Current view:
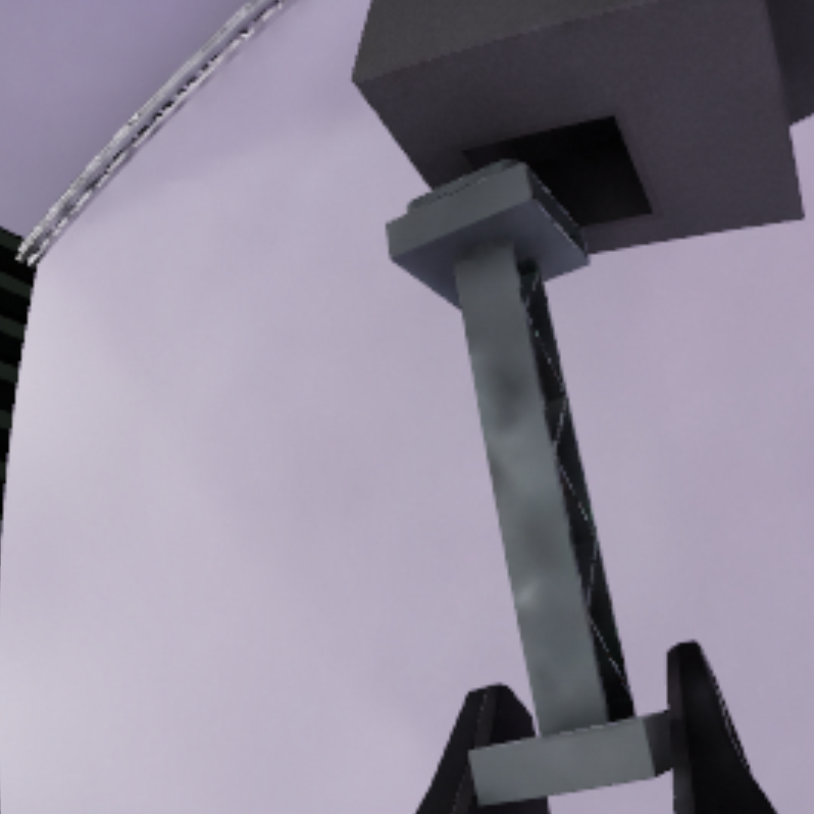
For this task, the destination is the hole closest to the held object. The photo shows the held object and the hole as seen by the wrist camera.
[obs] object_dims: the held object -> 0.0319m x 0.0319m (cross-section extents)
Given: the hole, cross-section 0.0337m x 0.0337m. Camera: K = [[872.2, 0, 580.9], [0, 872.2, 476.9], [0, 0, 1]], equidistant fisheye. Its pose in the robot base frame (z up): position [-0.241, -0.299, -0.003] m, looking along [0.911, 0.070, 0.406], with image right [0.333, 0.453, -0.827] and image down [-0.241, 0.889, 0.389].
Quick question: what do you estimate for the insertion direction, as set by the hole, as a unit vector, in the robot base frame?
[0.56, -0.80, -0.21]
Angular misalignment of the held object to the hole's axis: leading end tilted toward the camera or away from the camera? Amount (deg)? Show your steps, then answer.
If it were straight, the held object would be seen about 51° from end-on
It's seen about 56° from end-on
Its tail end leans 56 - 51 = 5° away from the camera, so its leading end points toward the camera
So: 5 degrees toward
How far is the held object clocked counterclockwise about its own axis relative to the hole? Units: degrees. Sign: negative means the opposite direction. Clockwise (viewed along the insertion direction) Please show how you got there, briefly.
Across its leading end, its midline runs from (431, 230) to (540, 184)
Matched to the hole, that would run from (428, 228) to (542, 186)
So it's rolled about 4° counterclockwise
So: 4
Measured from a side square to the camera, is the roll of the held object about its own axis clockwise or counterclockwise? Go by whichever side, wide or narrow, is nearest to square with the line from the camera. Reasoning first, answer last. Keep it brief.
Across its leading end, its midline runs from (431, 230) to (540, 184)
Square to the camera, that would run from (423, 219) to (545, 196)
So it's rolled about 21° counterclockwise
So: Counterclockwise
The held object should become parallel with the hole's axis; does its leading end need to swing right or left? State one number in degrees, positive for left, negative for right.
-12
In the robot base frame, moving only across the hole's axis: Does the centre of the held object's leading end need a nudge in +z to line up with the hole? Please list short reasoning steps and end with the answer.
Move right ≈ 16.6 mm, along [0.40, 0.48, -0.78]
Move away from the camera ≈ 0.9 mm, along [0.72, 0.36, 0.59]
z: 16.6 × -0.78 + 0.9 × 0.59 = -12.4 mm
So: No
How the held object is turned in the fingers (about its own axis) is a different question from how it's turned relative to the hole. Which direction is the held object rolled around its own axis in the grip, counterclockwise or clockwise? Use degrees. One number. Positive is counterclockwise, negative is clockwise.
2
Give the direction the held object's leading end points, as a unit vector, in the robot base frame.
[0.40, -0.91, -0.09]
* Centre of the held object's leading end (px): (484, 207)
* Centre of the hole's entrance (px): (561, 182)
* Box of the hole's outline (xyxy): [461, 115, 653, 239]
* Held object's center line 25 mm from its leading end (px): (503, 307)
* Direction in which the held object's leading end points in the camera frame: [-0.20, -0.94, 0.27]
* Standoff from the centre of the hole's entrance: 9.1 mm
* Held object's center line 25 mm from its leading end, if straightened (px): (477, 303)
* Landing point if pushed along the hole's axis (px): (487, 176)
